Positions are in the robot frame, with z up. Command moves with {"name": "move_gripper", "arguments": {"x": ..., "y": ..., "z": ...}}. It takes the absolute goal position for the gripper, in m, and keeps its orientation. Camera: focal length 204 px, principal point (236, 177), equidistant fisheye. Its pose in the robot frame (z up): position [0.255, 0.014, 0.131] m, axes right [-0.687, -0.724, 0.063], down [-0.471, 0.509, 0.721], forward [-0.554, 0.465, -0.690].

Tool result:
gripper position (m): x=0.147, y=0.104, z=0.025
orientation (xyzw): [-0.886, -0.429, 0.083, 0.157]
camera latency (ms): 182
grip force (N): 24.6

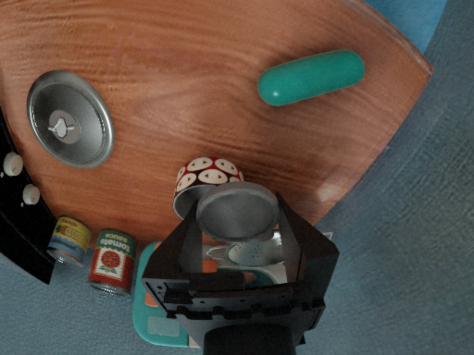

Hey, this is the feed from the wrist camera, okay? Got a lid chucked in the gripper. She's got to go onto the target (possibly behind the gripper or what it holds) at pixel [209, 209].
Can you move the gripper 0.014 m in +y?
{"name": "move_gripper", "arguments": {"x": 0.147, "y": 0.118, "z": 0.025}}
